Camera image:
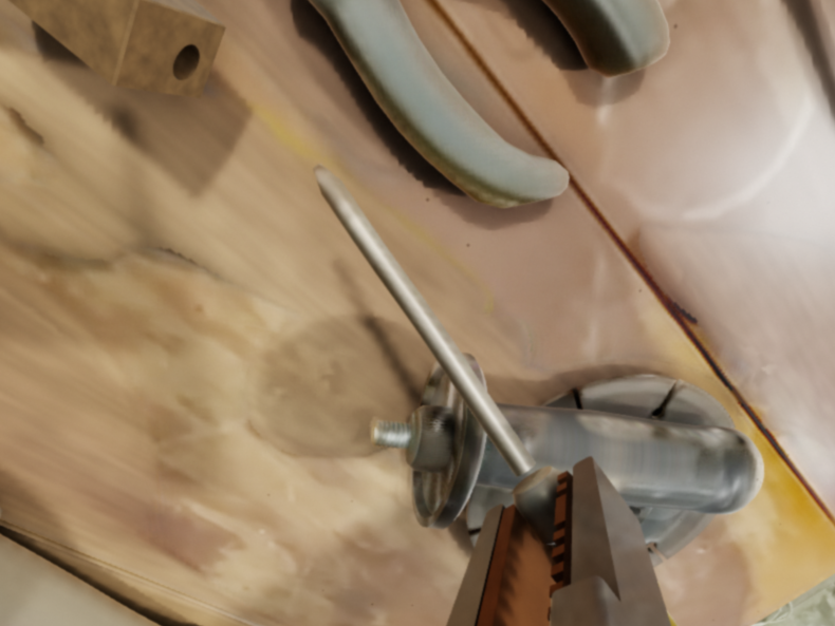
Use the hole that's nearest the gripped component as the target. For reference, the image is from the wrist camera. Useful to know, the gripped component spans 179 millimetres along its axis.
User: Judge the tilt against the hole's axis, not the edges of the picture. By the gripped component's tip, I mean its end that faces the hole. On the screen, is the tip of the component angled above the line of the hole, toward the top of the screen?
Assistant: Yes

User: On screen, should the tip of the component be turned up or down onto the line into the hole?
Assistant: down

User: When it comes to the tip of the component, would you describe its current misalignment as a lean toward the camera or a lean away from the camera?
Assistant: Away

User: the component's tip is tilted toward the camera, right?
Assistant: no

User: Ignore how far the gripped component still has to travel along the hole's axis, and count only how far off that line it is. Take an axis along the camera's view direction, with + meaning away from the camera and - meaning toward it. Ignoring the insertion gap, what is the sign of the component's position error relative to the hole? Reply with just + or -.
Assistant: -

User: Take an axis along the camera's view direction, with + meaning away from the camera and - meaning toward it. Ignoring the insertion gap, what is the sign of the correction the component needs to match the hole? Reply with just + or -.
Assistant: +

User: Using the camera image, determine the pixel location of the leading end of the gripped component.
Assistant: (316, 166)

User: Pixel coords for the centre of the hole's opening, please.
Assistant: (186, 62)

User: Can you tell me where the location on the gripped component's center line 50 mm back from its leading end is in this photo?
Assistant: (463, 382)

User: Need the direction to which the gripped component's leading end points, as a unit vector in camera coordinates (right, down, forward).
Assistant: [-0.56, -0.83, 0.00]

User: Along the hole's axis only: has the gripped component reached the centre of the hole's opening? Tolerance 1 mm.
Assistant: no

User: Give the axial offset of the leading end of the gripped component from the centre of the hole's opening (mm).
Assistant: 32.9 mm

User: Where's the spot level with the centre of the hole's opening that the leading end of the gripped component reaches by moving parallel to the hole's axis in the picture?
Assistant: (181, 55)

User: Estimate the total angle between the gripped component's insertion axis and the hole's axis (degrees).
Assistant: 17°
